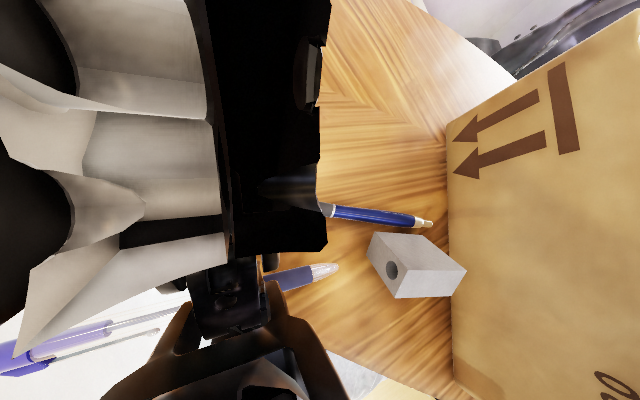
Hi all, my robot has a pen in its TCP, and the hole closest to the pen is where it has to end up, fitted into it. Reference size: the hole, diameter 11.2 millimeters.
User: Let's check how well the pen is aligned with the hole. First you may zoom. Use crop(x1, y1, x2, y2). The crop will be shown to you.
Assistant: crop(260, 190, 420, 350)
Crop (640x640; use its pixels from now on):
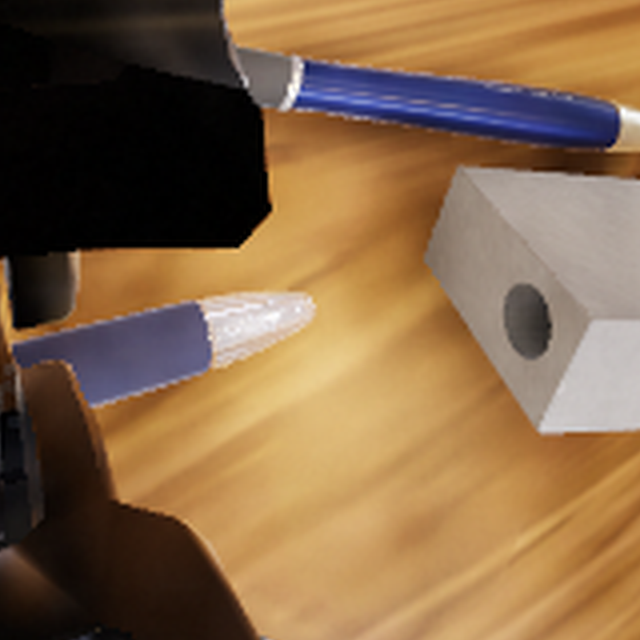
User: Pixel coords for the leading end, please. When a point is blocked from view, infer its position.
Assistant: (308, 306)
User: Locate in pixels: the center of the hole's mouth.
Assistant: (526, 320)
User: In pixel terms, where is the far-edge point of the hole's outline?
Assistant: (503, 319)
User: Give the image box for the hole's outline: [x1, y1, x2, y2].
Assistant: [503, 282, 551, 360]
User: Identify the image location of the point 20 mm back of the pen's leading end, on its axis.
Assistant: (183, 339)
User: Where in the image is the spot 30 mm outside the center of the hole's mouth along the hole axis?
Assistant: (345, 318)
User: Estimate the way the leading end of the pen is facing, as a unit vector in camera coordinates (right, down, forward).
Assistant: [0.92, -0.10, 0.38]
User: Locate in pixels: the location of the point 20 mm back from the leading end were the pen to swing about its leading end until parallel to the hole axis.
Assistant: (179, 304)
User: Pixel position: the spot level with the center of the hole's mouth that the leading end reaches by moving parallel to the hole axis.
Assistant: (486, 309)
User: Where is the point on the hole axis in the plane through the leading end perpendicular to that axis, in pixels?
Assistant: (335, 318)
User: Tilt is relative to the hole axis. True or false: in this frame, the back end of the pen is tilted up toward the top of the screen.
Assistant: False
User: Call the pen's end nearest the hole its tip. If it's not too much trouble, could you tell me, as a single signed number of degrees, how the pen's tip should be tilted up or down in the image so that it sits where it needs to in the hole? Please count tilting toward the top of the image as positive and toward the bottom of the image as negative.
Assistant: -13°
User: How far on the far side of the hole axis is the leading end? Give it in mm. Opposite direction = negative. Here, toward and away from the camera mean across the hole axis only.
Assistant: 9.7
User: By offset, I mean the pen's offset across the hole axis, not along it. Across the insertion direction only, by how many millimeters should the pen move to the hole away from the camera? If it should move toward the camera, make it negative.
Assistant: -9.7 mm
